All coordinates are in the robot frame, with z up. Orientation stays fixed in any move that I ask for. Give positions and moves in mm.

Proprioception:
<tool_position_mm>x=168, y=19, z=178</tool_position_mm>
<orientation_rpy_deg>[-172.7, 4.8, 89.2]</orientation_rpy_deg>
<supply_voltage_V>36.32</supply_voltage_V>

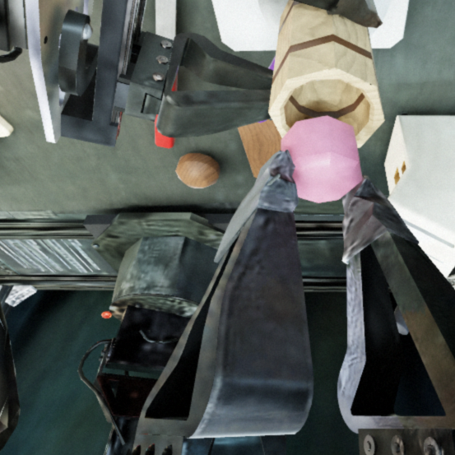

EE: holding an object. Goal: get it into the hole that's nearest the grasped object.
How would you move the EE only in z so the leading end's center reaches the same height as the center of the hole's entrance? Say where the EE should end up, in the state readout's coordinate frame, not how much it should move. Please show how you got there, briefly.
Now at x=168, y=19, z=178
Move by x=0, y=0, z=-6
x: 168 + 0 = 168
y: 19 + 0 = 19
z: 178 - 6 = 172
Final answer: x=168, y=19, z=172
